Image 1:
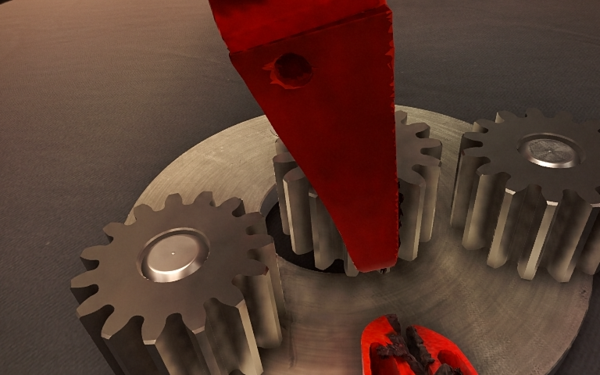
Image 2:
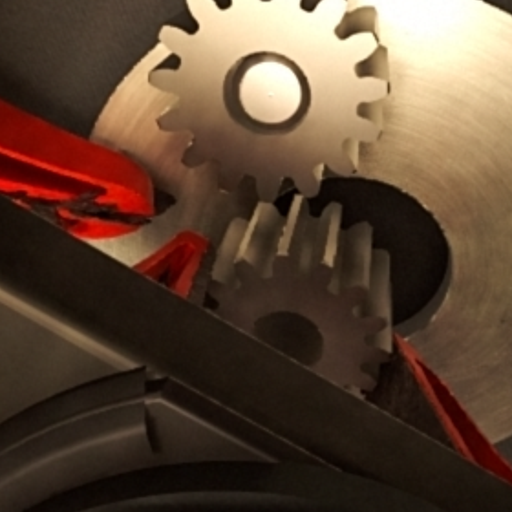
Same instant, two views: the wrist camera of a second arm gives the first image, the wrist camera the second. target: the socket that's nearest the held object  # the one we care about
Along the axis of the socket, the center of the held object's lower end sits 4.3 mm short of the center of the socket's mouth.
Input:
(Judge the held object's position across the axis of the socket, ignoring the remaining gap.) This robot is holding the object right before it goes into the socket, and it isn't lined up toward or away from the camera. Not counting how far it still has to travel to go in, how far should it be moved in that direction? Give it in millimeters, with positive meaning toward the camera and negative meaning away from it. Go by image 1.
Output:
-9.2 mm

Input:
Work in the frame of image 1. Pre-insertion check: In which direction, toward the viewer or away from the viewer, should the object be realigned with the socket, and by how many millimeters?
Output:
Away from the viewer, 9.2 mm

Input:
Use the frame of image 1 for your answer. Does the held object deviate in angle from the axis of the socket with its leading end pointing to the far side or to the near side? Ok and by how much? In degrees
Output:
1° to the far side

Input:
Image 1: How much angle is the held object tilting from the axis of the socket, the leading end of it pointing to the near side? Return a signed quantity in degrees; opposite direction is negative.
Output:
-1
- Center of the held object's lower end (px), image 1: (356, 219)
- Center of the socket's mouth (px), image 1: (339, 209)
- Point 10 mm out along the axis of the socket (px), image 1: (338, 184)
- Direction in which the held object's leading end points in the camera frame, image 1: [0.08, 0.76, 0.64]
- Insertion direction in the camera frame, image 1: [0.09, 0.78, 0.62]
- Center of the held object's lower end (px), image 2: (302, 273)
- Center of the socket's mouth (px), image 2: (346, 271)
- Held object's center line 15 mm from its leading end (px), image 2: (293, 311)
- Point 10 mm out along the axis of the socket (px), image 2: (344, 294)
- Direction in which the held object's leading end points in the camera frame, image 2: [0.14, -0.44, 0.88]
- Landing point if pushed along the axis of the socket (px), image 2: (304, 264)
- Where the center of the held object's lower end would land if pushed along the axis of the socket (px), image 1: (356, 229)

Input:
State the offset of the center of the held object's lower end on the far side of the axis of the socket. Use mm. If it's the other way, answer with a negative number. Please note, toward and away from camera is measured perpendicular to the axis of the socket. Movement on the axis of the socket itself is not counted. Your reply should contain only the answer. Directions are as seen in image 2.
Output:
-0.4
